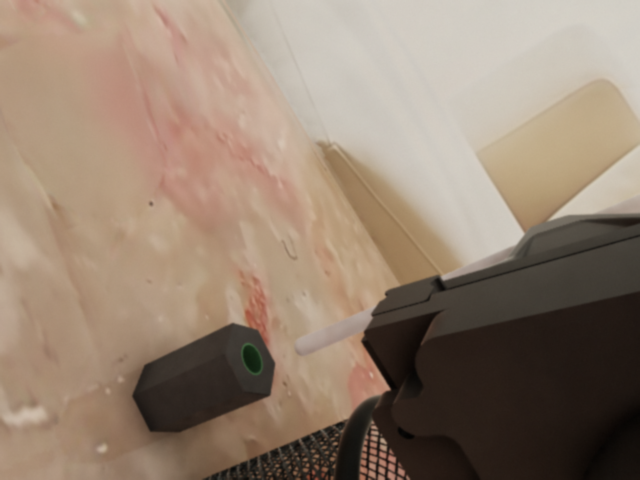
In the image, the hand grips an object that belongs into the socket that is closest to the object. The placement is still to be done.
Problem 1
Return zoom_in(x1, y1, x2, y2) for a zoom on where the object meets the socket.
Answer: zoom_in(160, 230, 360, 430)
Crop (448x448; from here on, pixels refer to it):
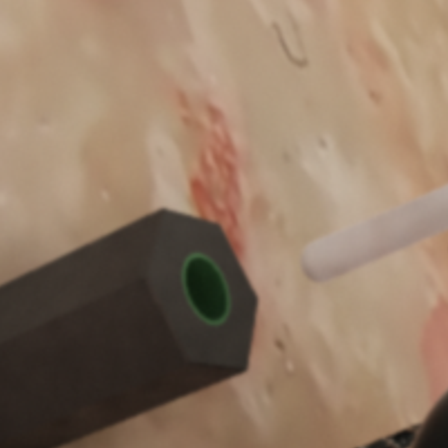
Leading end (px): [304, 268]
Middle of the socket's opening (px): [206, 288]
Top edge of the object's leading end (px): [297, 251]
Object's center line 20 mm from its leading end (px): [415, 220]
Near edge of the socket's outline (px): [189, 296]
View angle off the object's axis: 61°
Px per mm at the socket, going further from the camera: 3.5
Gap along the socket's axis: 19.1 mm
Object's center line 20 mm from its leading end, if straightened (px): [416, 219]
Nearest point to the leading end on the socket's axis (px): [304, 245]
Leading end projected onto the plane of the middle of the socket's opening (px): [205, 311]
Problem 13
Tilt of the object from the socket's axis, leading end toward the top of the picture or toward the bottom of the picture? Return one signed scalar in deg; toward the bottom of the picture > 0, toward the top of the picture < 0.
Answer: 0
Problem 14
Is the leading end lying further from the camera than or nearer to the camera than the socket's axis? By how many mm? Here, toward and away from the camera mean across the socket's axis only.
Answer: Nearer, 2.7 mm
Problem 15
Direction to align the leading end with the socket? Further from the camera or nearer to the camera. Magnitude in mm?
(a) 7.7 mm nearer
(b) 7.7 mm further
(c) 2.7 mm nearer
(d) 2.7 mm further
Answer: d
